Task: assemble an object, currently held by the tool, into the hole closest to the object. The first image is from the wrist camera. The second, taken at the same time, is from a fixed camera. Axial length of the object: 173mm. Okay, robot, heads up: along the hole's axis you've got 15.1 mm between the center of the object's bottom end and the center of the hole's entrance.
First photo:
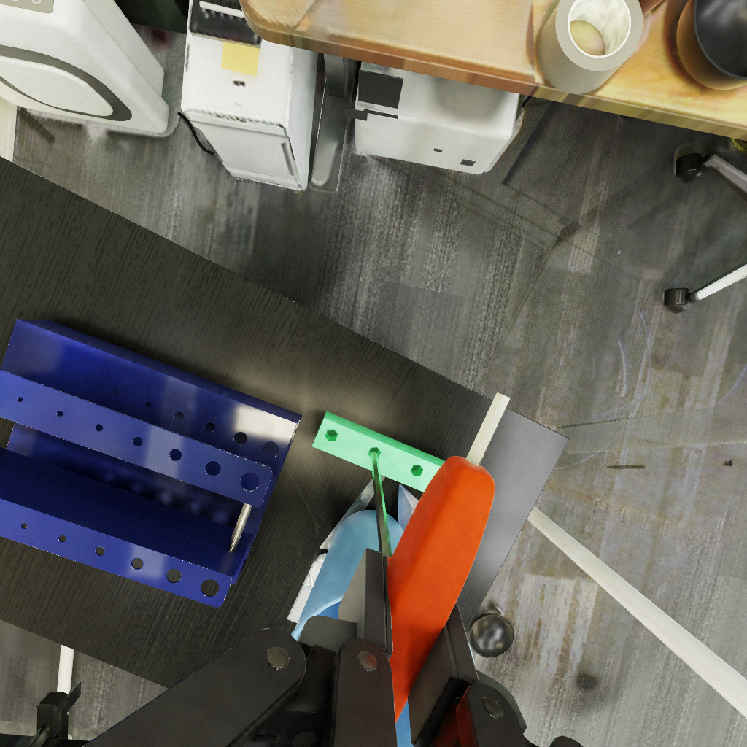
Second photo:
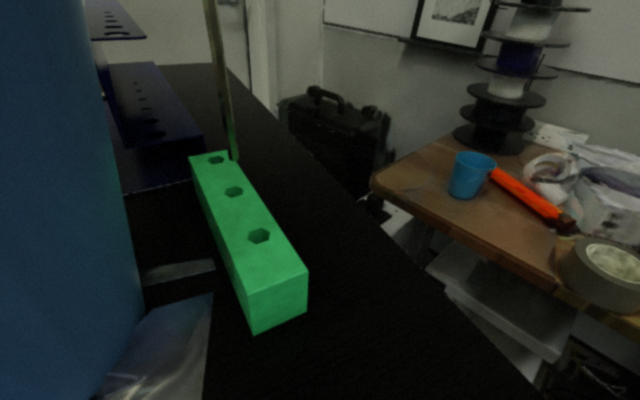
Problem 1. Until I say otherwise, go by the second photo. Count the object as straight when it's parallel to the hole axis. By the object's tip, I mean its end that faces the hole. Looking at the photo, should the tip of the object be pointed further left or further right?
It should be pointed further right.

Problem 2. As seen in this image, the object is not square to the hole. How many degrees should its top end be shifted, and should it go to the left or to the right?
2 degrees, to the left

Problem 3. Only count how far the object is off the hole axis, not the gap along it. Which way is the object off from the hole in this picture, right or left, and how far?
Right, 2.0 mm

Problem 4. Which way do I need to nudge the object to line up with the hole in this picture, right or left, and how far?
Left, 2.0 mm

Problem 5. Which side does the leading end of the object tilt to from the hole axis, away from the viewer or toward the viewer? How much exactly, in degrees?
1 deg toward

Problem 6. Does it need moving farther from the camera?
No.

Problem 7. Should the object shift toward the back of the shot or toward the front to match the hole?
Toward the front
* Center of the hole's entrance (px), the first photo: (374, 453)
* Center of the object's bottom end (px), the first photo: (374, 454)
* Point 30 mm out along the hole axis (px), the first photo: (376, 466)
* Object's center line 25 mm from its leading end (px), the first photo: (376, 465)
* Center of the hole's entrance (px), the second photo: (233, 191)
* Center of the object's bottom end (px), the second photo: (234, 159)
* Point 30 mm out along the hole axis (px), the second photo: (225, 130)
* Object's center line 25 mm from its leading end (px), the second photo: (228, 103)
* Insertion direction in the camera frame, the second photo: [-0.05, 0.80, 0.60]
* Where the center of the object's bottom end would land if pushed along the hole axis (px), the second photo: (237, 188)
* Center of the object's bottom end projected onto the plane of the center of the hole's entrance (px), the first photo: (373, 448)

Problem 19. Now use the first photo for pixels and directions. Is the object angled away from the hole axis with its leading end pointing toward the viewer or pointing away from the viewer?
Away

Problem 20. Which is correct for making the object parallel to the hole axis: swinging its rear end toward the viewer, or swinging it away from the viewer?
Away
